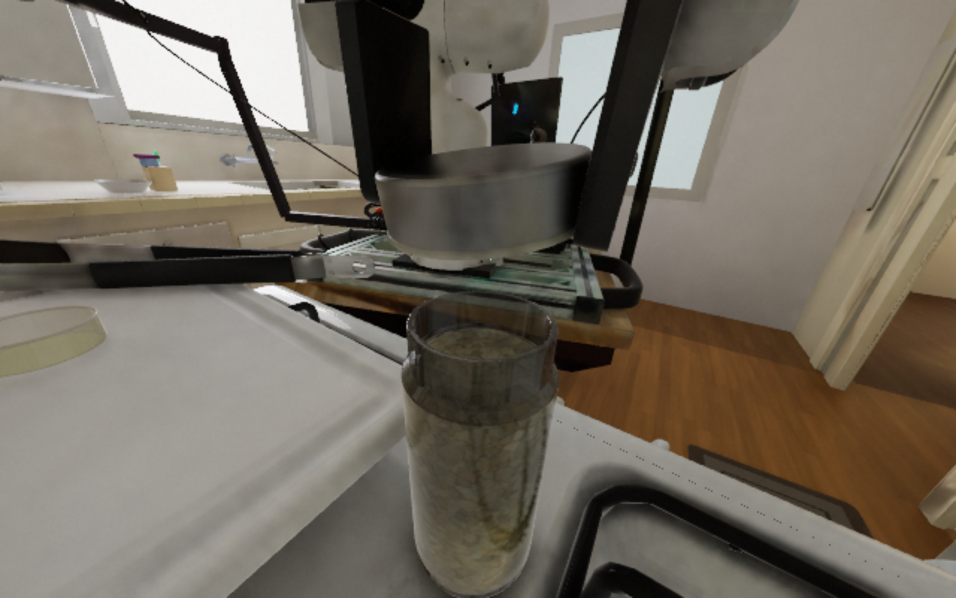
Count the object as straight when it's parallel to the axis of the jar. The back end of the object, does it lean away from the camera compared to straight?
No

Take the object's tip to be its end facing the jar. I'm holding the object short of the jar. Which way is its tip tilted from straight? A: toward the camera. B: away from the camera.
B

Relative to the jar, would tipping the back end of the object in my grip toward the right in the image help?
Yes

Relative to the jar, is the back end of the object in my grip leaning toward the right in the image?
No

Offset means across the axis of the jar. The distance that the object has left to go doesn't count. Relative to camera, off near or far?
Far

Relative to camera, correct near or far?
Near
